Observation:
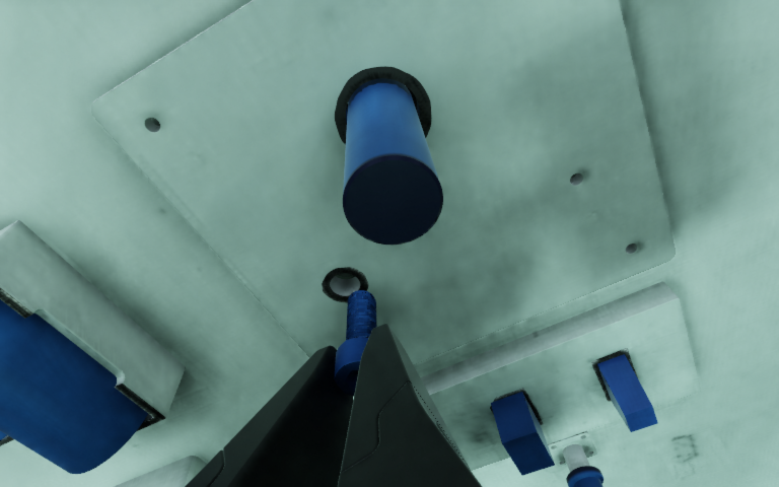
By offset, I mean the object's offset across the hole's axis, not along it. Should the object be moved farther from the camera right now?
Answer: No
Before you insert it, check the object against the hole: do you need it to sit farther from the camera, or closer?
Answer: Closer
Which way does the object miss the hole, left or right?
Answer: right
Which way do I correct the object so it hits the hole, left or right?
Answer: left
